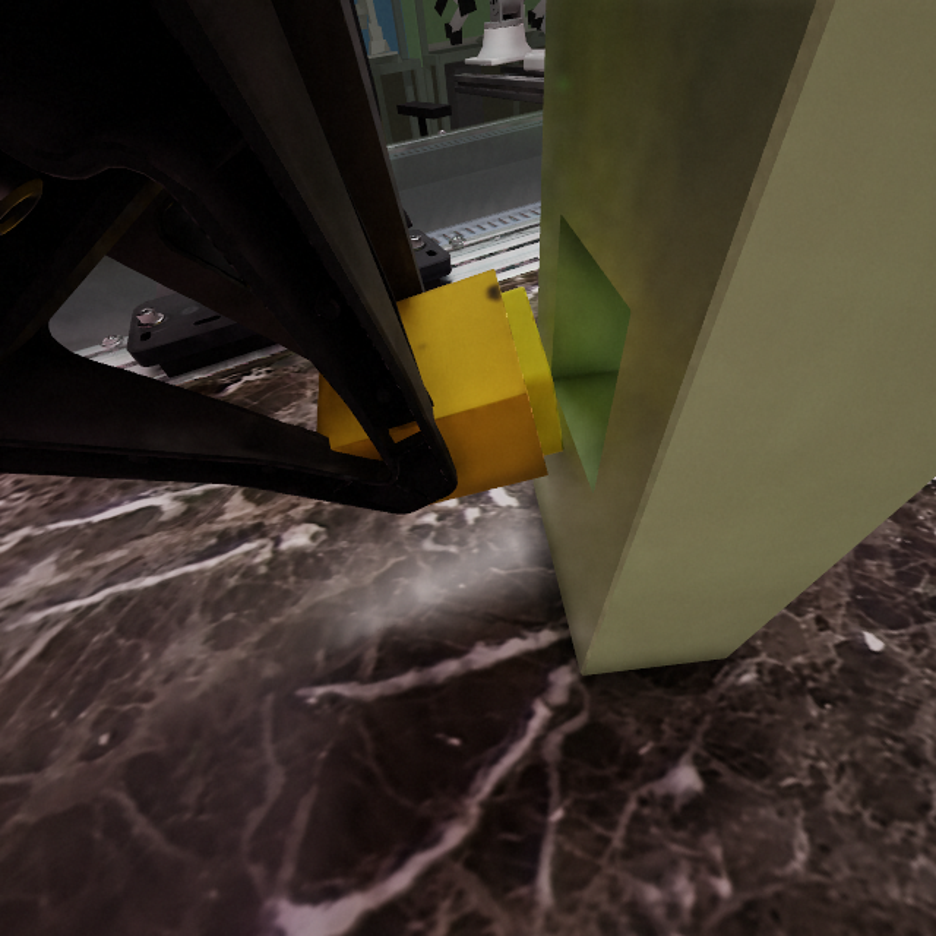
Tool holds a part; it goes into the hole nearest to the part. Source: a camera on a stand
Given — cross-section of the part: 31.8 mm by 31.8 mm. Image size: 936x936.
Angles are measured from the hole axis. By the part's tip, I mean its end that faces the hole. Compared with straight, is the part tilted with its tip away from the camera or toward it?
It's tilted with its tip toward the camera.
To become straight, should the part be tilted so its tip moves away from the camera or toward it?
It should be tilted so its tip moves away from the camera.
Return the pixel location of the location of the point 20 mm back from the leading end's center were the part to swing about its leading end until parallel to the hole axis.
[450, 385]
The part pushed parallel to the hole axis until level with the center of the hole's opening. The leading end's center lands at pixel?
[565, 369]
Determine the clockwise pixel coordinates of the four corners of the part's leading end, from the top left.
[522, 278], [554, 382], [565, 456], [539, 365]
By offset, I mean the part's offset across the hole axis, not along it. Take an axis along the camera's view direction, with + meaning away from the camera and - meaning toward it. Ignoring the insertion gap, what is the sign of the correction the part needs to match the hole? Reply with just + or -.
-
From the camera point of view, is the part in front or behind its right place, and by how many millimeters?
Behind, 9.7 mm
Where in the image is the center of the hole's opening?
[577, 356]
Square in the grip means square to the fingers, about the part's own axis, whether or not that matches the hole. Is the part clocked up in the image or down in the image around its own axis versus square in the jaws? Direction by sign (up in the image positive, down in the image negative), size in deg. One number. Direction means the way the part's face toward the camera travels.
-13
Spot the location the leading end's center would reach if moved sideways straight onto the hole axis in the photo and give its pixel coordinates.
[554, 359]
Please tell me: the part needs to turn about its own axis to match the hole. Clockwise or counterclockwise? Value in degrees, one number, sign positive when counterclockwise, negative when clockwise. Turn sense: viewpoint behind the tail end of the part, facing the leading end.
14
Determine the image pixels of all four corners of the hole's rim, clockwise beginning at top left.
[560, 213], [631, 310], [593, 494], [550, 379]
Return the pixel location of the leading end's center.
[545, 372]
